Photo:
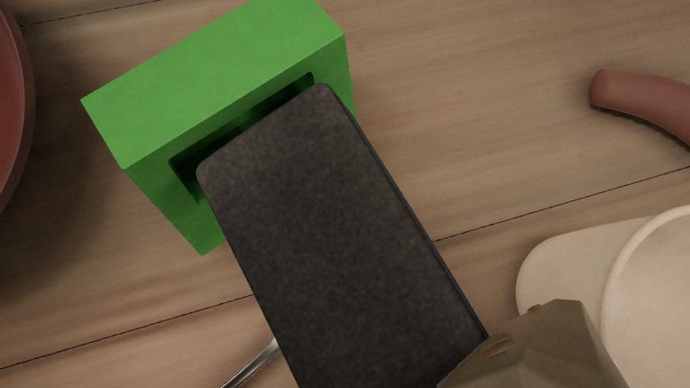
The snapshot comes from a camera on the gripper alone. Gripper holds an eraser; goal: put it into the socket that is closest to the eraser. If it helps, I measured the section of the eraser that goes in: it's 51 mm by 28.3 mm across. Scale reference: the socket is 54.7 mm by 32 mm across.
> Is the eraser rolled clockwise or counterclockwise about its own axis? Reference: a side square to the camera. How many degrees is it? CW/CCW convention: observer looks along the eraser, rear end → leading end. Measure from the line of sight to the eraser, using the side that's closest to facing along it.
counterclockwise, 11°
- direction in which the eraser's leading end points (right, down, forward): [-0.48, -0.83, 0.30]
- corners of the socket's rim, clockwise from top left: [165, 161], [311, 70], [324, 124], [199, 205]
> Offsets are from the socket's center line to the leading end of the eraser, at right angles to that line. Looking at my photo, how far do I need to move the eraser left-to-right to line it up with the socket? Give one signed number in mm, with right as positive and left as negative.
-6.9 mm
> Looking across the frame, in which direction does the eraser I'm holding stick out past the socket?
To the right.
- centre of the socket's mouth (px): [252, 141]
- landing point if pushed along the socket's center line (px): [264, 121]
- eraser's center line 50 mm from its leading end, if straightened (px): [361, 246]
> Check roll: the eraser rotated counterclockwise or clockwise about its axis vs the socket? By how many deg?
counterclockwise, 16°
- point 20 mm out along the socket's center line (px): [283, 181]
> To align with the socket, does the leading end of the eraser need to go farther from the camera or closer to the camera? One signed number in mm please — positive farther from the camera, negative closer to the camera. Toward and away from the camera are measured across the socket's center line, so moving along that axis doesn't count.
5.0
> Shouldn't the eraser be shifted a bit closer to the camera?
No
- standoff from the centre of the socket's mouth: 5.7 mm
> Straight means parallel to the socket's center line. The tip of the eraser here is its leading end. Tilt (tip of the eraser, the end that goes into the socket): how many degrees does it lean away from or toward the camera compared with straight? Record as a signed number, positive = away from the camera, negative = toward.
-7°
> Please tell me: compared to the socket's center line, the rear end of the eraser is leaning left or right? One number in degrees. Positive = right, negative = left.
-8
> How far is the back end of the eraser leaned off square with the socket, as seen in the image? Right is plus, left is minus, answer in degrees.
-8°
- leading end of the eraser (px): [272, 133]
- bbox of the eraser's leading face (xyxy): [193, 77, 344, 180]
